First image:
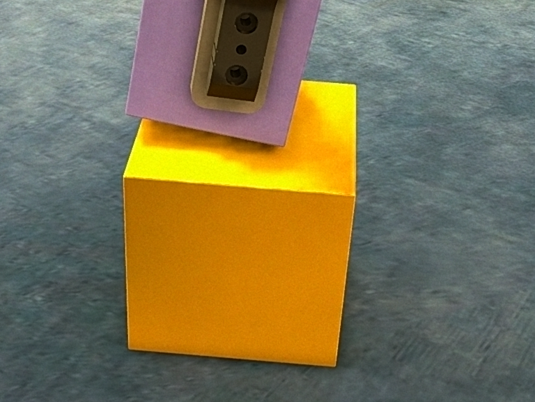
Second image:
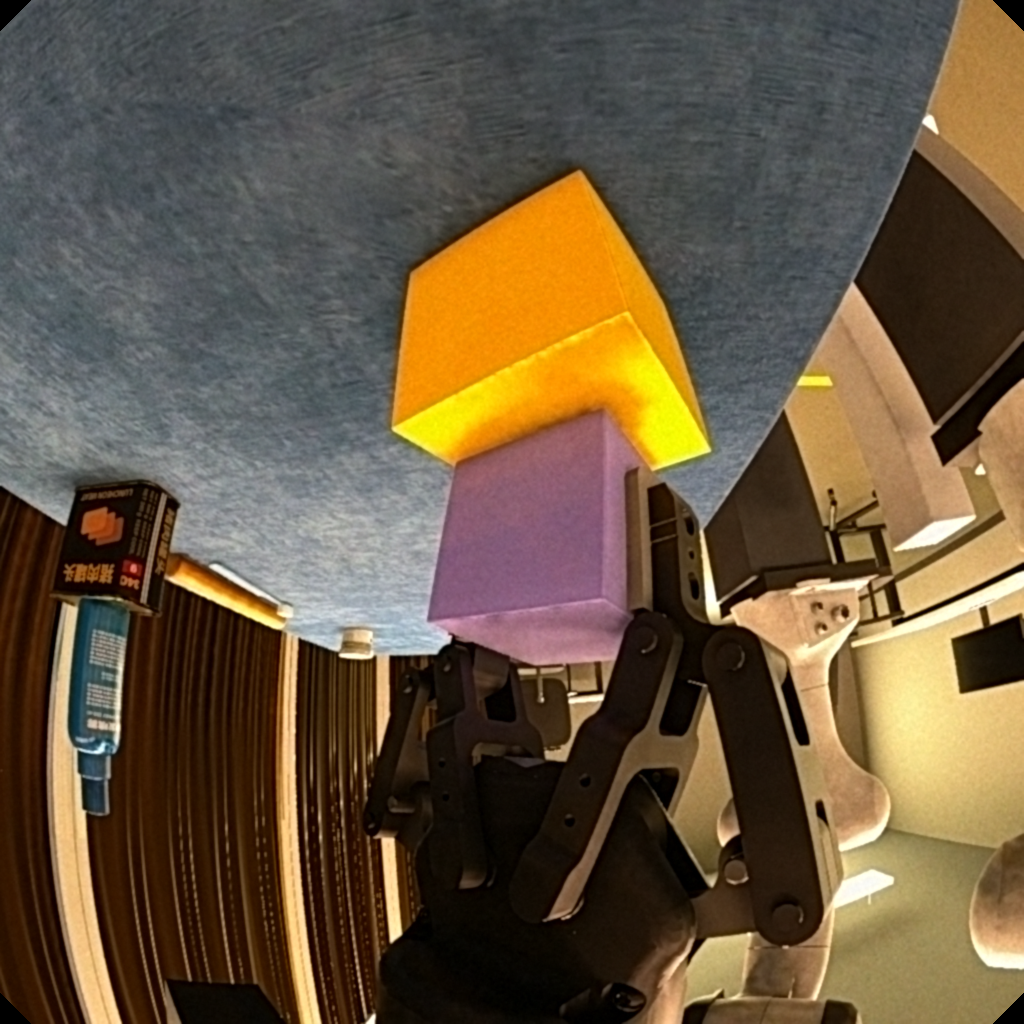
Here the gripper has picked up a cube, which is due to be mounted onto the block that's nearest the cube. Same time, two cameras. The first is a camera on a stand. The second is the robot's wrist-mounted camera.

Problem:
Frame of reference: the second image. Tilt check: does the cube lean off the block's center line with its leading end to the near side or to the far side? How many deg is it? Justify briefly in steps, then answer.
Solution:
Leading end at (569, 480)
30 mm back along its center line: (564, 572)
If it were straight, that would be at (580, 575)
The difference has a component of 3.3 px to the near side
At about 1.02 px/mm, that's 3.3 / 1.02 = 3.2 mm
Its tail end leans asin(3.2 / 30) = 6° that way, so its leading end points to the far side
=> 6° to the far side

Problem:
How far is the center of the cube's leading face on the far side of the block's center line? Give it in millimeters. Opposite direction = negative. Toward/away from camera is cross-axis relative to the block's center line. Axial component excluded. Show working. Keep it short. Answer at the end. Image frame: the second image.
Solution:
The second image: leading end at (569, 480), block at (566, 438)
The first image: leading end at (211, 97), block at (248, 126)
Let g be the gap along the axis, d the offset away from the second image's camera, and s the offset to the right in the second image
s ≈ -0.6 mm
In the second image it looks 12.7 mm out along the axis: 0.84 g + 0.54 d = 12.7
In the first image it looks -12.6 mm across the axis (right is positive): -0.88 d - 0.48 s = -12.6
Solving: g = 5.7 mm, d = 14.6 mm
=> +14.6

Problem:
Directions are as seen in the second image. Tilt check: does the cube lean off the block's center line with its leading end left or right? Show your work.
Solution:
Leading end at (569, 480)
30 mm back along its center line: (564, 572)
If it were straight, that would be at (580, 575)
The difference has a component of 14.6 px left
At about 3.59 px/mm, that's 14.6 / 3.59 = 4.1 mm
Its tail end leans asin(4.1 / 30) = 8° that way, so its leading end points right
=> Right

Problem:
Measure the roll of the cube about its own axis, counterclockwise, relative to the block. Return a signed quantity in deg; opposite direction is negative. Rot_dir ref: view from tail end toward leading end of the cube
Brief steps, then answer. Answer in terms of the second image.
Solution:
Across its leading end, its midline runs from (504, 499) to (644, 458)
Matched to the block, that would run from (503, 498) to (645, 460)
So it's rolled about 2° counterclockwise
=> +2
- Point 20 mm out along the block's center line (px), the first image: (251, 71)
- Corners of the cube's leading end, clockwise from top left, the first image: (145, 52), (286, 81), (284, 148), (124, 115)
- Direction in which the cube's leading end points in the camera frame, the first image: [-0.21, 0.84, 0.50]
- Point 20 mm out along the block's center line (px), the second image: (574, 502)
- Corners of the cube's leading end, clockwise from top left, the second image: (454, 461), (604, 406), (674, 499), (545, 531)
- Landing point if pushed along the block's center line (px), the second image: (567, 464)
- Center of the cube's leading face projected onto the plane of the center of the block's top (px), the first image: (210, 112)

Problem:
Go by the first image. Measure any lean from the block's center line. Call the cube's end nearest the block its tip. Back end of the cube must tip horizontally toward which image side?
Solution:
Left

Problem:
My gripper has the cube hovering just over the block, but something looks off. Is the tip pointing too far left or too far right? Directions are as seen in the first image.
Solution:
Too far left.
